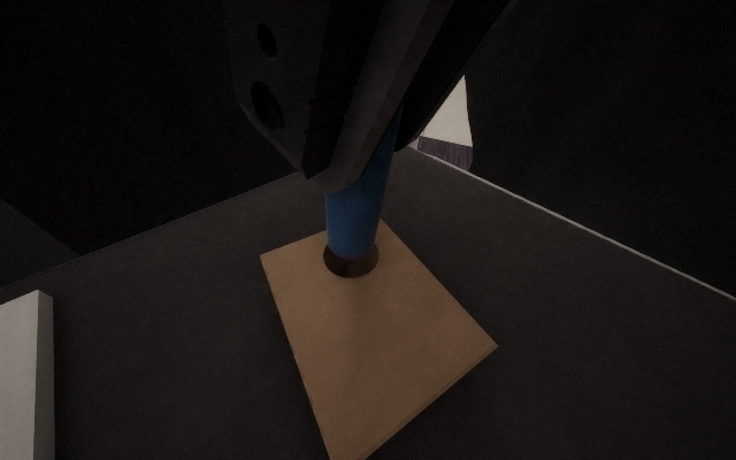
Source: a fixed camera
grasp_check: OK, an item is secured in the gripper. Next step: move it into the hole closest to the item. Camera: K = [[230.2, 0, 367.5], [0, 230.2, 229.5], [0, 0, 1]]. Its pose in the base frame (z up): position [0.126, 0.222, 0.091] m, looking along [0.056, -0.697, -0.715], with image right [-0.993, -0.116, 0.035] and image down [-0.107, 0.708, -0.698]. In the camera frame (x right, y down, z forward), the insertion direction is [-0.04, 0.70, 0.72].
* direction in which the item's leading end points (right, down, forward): [-0.11, 0.66, 0.74]

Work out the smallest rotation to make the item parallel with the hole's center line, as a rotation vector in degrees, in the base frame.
[2, 4, 0]
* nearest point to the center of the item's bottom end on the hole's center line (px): (351, 240)
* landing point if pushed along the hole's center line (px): (351, 254)

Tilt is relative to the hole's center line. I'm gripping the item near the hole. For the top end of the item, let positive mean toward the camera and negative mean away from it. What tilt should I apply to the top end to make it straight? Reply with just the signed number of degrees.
-3

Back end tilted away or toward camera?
toward
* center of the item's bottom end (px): (351, 240)
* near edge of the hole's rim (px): (352, 278)
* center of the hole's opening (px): (351, 254)

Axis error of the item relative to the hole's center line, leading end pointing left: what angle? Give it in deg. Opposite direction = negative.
+4
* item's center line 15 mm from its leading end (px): (353, 207)

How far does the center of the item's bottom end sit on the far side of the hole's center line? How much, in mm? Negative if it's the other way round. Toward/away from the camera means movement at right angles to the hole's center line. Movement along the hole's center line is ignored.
-0.2

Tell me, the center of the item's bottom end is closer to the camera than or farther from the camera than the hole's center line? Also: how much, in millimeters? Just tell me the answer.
0.2 mm closer

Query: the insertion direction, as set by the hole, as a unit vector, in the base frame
[0.00, 0.00, -1.00]
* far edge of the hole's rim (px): (350, 233)
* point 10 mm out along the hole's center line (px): (350, 235)
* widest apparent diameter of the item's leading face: 47 px
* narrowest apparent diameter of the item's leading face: 37 px

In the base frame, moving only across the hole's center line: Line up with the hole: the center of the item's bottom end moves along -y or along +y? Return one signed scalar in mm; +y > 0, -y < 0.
-0.2
